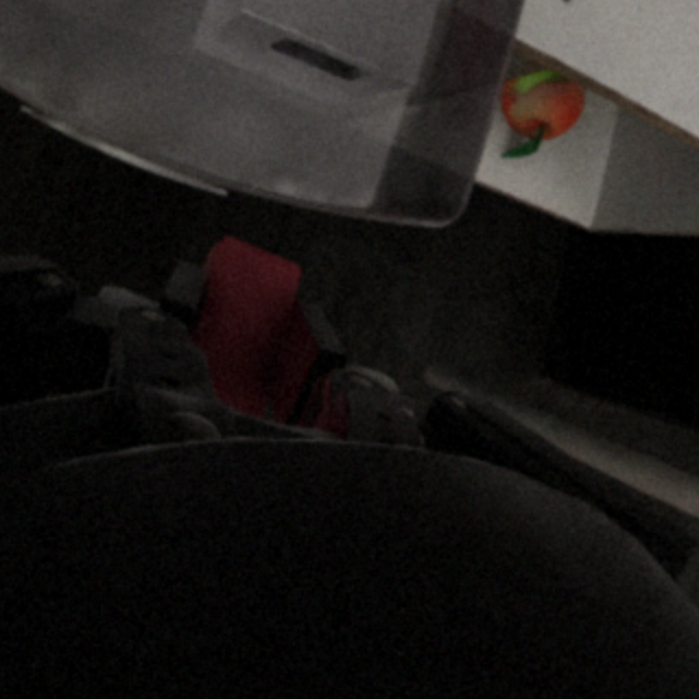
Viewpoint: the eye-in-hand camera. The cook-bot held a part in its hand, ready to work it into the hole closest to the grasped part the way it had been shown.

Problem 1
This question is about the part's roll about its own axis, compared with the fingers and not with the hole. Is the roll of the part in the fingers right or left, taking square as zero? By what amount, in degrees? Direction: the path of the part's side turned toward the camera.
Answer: Right, 10 degrees

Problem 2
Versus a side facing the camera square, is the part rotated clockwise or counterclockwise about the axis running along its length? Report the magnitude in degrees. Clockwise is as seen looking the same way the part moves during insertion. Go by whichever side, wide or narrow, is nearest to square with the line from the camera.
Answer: Clockwise, 17 degrees

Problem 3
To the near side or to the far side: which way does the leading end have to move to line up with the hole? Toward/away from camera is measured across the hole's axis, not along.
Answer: Near side

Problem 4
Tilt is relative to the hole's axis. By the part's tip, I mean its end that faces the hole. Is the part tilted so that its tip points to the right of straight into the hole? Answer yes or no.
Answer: no

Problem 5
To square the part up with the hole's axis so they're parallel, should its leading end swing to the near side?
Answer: Yes

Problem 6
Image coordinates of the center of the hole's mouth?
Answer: [320, 60]

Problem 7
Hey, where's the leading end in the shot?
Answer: [257, 255]

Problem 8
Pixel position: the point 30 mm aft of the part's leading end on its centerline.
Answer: [224, 366]

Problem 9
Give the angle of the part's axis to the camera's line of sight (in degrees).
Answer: 65 degrees

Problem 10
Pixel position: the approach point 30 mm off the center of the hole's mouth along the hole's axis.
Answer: [283, 175]

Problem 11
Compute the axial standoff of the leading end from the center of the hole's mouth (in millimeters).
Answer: 50.3 mm

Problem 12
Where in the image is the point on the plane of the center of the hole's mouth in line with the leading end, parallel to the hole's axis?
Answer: [318, 68]
